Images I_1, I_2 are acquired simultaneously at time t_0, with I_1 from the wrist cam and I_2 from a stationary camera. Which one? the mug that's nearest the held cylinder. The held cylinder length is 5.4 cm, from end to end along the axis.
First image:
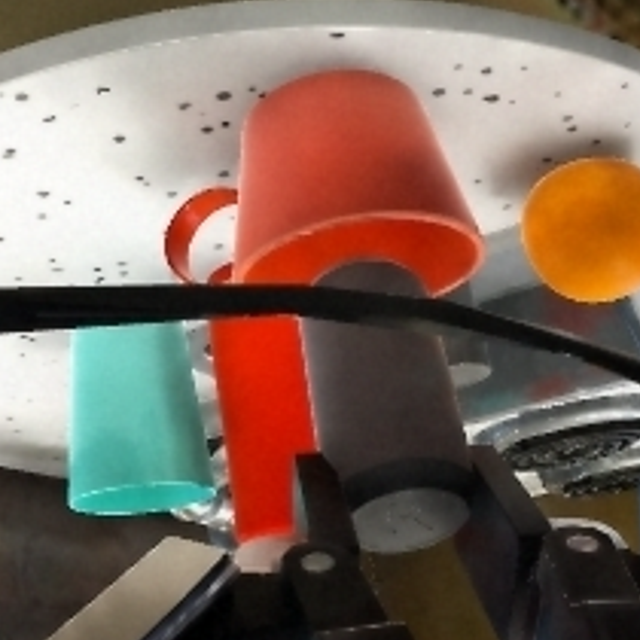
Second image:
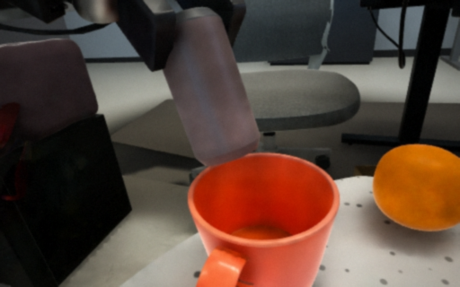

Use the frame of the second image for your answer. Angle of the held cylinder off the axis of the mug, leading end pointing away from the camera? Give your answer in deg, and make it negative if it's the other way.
-15
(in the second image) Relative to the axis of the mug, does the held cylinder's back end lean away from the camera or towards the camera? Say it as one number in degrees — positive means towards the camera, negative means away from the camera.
-15
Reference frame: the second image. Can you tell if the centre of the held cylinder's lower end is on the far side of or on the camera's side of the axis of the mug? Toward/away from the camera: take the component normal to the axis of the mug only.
Far side
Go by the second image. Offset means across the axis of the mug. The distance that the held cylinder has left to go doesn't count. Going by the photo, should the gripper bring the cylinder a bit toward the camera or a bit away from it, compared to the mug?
A bit toward the camera, 8 mm.
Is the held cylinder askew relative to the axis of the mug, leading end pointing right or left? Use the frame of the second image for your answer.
Right
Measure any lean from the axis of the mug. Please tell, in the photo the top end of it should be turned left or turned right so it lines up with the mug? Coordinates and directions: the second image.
right
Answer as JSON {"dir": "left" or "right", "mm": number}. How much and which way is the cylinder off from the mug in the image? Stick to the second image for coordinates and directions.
{"dir": "left", "mm": 11}
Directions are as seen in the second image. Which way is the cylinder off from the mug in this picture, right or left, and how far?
Left, 11 mm
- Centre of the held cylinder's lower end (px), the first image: (361, 295)
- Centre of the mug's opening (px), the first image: (360, 272)
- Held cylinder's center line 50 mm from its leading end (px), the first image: (402, 502)
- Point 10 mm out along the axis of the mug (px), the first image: (367, 313)
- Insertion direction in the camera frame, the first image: [-0.10, -0.95, 0.29]
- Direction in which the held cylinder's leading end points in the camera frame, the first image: [-0.05, -0.79, 0.61]
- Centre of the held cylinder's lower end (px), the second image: (230, 154)
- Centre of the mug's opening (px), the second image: (261, 188)
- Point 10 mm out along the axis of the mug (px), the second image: (260, 166)
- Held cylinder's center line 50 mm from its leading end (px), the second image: (187, 32)
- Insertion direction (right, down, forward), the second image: [0.08, 0.90, 0.43]
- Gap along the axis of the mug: 11 mm
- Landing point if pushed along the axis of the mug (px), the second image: (232, 178)
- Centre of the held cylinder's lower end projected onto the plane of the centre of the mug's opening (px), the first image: (353, 247)
